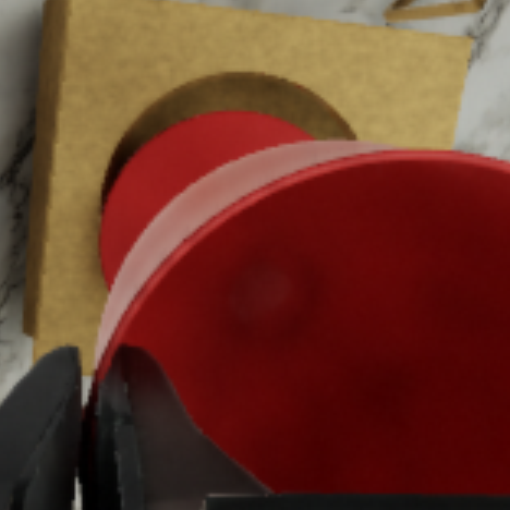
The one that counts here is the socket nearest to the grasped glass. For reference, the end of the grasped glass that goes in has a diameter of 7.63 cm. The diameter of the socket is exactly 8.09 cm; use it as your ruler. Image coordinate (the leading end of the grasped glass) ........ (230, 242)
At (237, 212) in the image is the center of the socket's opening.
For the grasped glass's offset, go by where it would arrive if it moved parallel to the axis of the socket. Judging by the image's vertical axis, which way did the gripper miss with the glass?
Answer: Down
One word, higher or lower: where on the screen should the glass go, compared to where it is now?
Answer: higher
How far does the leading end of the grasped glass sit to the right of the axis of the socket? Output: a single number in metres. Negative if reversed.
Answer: -0.0025
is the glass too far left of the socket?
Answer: yes
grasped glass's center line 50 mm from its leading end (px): (257, 280)
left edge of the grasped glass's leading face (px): (99, 243)
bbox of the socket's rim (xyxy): [100, 72, 374, 345]
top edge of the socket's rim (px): (241, 71)
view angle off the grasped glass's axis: 13°
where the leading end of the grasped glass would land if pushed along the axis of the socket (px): (228, 240)
